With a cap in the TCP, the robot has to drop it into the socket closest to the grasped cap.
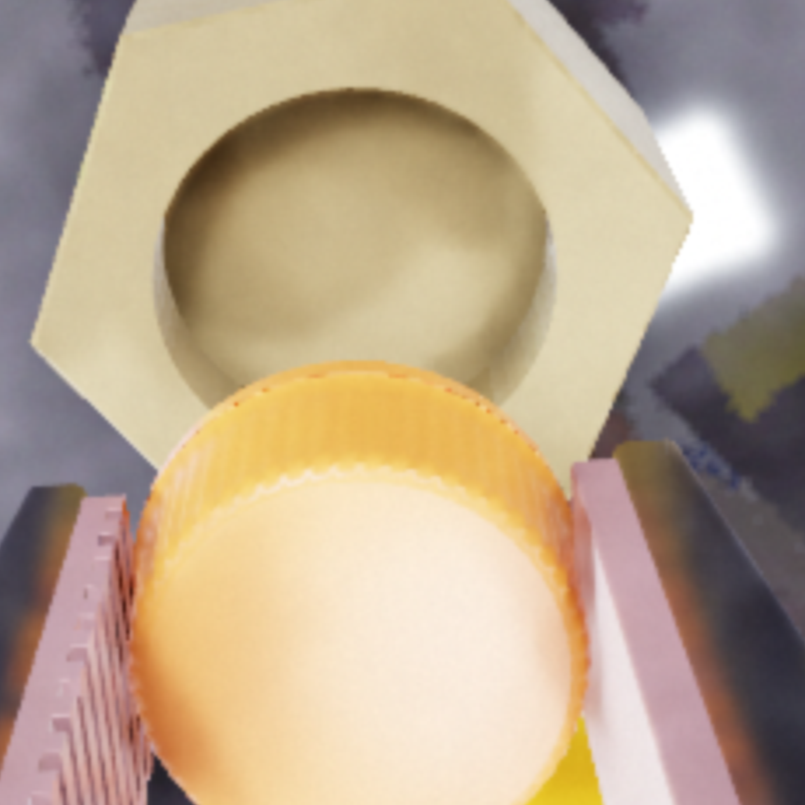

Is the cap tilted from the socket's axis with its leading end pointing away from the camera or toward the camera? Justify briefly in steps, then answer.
Leading end at (354,568)
10 mm back along its center line: (355,627)
If it were straight, that would be at (355,640)
The difference has a component of 11.9 px toward the camera
At about 12.59 px/mm, that's 11.9 / 12.59 = 0.9 mm
Its rear end leans asin(0.9 / 10) = 5° that way, so its leading end points away from the camera
So: Away

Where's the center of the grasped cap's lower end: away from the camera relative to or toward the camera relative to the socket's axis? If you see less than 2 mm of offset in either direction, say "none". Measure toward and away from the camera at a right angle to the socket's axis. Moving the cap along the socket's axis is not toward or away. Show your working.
Leading end at (354,568), socket at (352,285)
Gap along the axis ≈ 34.5 mm
Pushed straight in, it lands at (353,380)
Its miss has a component of 95.2 px away from the camera
Scale that way ≈ 10.5 px/mm
Offset = 95.2 / 10.5 = 9.1 mm
So: Away

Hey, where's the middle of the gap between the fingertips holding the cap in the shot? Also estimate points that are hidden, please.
(356,606)

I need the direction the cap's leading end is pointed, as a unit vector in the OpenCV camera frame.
[0.10, -0.34, 0.94]

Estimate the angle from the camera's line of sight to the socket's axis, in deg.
21°
